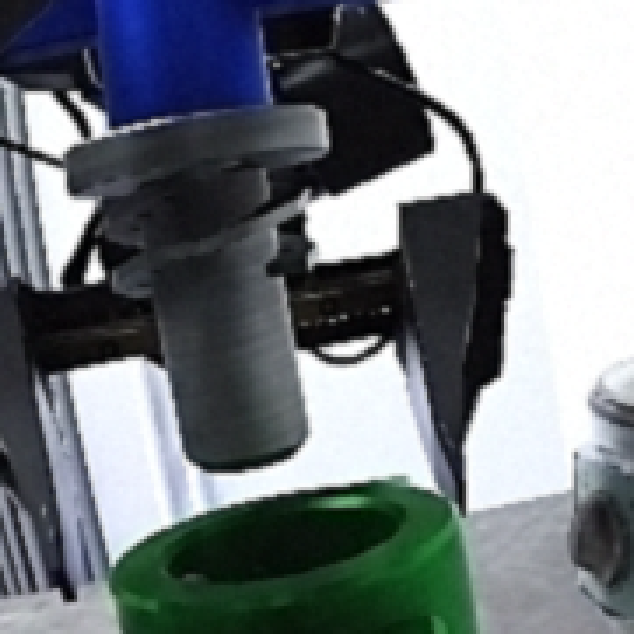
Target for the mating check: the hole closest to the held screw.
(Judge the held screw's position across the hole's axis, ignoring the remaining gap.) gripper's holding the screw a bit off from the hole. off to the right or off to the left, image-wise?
to the left
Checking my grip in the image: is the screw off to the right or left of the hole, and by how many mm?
Left, 1 mm
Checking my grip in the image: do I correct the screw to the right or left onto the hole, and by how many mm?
Right, 1 mm
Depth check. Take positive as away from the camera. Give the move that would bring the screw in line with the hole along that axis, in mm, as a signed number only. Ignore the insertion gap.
-11
